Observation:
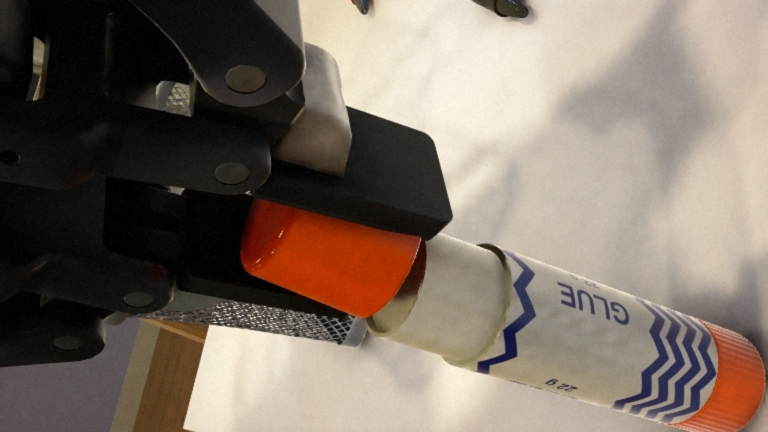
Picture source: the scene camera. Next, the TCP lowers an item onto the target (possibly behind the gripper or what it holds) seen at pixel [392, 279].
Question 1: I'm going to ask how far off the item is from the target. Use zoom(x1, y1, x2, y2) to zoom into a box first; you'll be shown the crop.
zoom(200, 92, 540, 432)
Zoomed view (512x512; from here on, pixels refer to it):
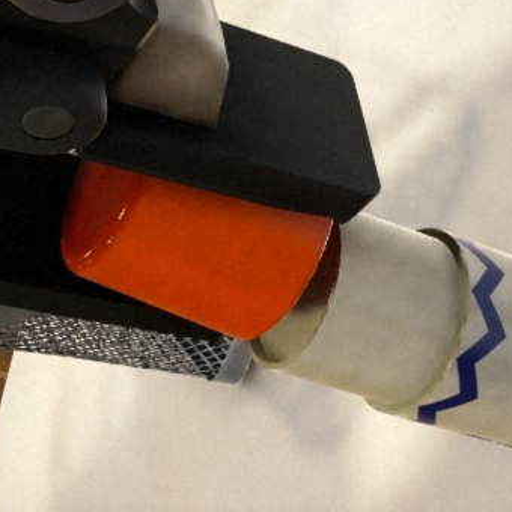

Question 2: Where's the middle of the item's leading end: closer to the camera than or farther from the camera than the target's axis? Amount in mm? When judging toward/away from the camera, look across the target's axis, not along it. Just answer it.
closer, 2.1 mm

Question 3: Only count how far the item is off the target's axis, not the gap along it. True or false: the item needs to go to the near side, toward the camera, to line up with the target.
False

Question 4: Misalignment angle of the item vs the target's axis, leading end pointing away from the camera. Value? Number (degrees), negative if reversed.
-3
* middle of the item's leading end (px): (277, 240)
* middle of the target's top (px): (289, 281)
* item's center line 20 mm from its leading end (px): (140, 181)
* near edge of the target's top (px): (333, 297)
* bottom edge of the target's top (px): (261, 368)
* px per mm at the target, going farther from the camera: 3.7
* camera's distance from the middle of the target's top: 16.7 cm
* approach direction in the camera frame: [0.84, 0.30, 0.45]
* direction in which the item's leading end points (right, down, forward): [0.83, 0.38, 0.40]
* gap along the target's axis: 4.7 mm
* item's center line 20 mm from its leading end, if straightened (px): (138, 194)
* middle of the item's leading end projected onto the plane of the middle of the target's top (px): (307, 250)
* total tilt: 5 degrees
